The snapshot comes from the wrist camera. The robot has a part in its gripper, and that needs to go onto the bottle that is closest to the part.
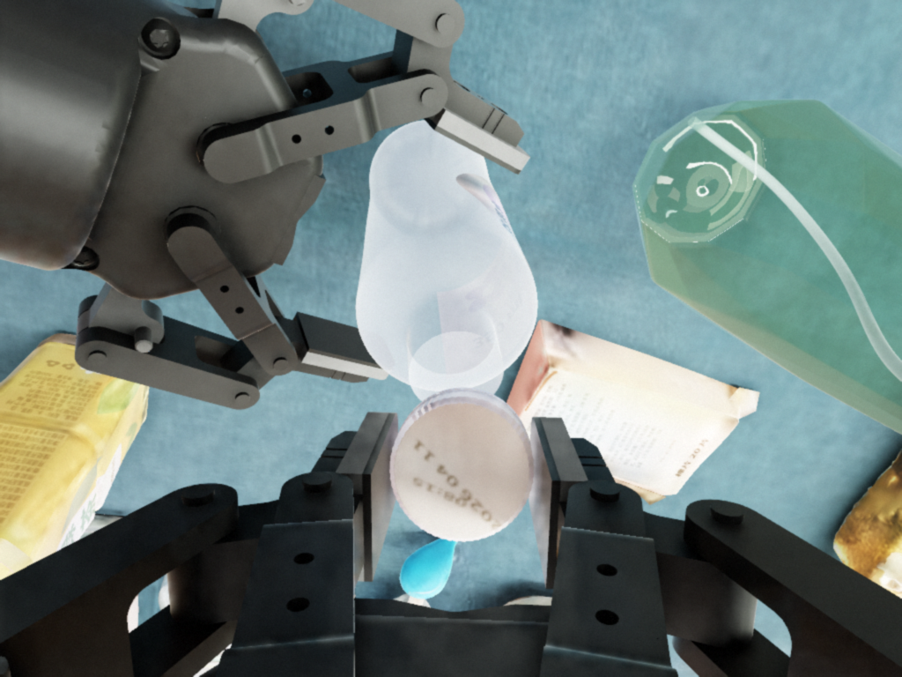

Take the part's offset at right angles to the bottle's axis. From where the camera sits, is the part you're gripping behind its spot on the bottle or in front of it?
Behind
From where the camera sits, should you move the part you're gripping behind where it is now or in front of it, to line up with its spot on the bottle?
In front
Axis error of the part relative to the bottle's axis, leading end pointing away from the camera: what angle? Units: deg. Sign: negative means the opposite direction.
+31
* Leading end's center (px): x=463, y=454
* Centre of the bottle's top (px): x=456, y=373
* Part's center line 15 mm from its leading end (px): x=462, y=466
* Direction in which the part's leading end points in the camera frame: [0.03, 0.01, 1.00]
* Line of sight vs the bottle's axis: 33°
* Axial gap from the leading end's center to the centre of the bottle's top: 19 mm
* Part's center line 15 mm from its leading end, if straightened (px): x=470, y=497
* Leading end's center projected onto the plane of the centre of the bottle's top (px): x=456, y=409
